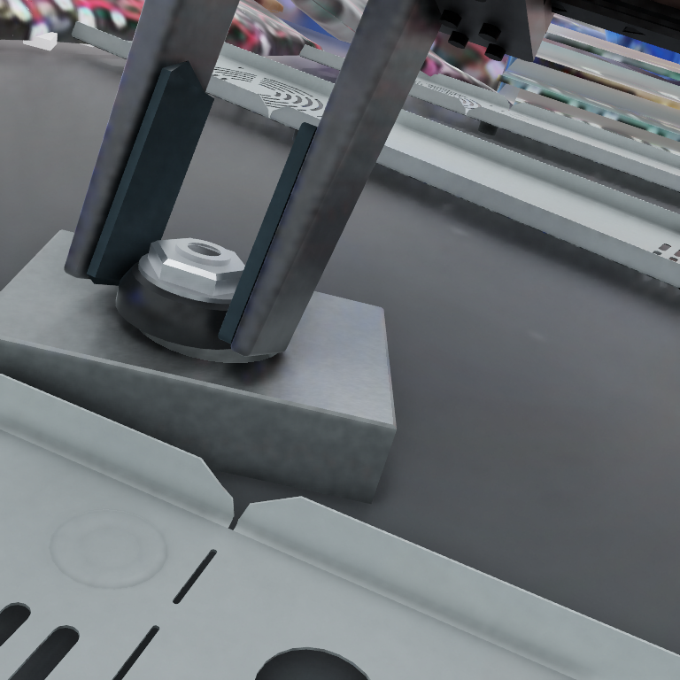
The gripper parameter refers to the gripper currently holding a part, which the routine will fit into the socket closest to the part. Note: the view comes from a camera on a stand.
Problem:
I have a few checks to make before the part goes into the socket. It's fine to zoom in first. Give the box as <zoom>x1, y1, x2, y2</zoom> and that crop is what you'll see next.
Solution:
<zoom>80, 140, 490, 550</zoom>
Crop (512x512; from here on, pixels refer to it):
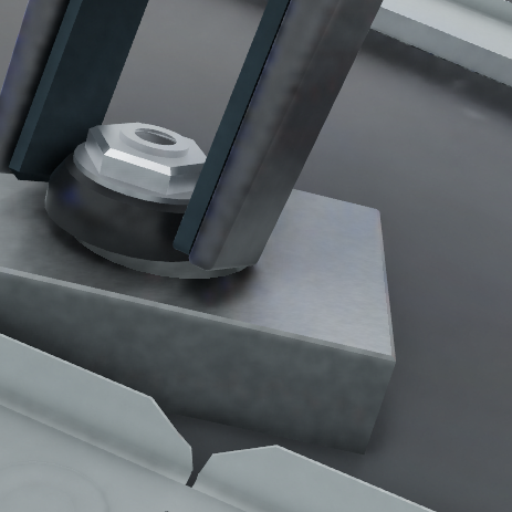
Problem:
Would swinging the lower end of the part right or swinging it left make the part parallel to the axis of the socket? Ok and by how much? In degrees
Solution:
2° right
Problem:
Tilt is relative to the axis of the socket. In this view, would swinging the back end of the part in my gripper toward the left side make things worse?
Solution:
No
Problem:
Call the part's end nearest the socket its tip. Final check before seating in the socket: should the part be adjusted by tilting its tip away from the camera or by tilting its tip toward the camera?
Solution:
It should be adjusted by tilting its tip 3° away from the camera.
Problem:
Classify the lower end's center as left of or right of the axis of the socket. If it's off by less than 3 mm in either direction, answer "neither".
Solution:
Left
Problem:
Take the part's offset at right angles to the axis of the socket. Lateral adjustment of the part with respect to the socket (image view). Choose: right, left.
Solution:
Right
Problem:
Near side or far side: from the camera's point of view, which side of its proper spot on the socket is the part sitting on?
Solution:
Near side
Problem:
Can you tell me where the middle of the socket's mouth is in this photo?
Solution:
(162, 228)
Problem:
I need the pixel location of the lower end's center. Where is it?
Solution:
(134, 219)
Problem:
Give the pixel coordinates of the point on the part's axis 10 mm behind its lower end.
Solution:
(148, 165)
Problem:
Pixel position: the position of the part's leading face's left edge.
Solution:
(45, 198)
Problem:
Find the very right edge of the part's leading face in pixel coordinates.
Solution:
(221, 241)
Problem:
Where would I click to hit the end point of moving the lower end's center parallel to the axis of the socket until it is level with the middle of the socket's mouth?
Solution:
(132, 230)
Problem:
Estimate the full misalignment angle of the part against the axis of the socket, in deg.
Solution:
4
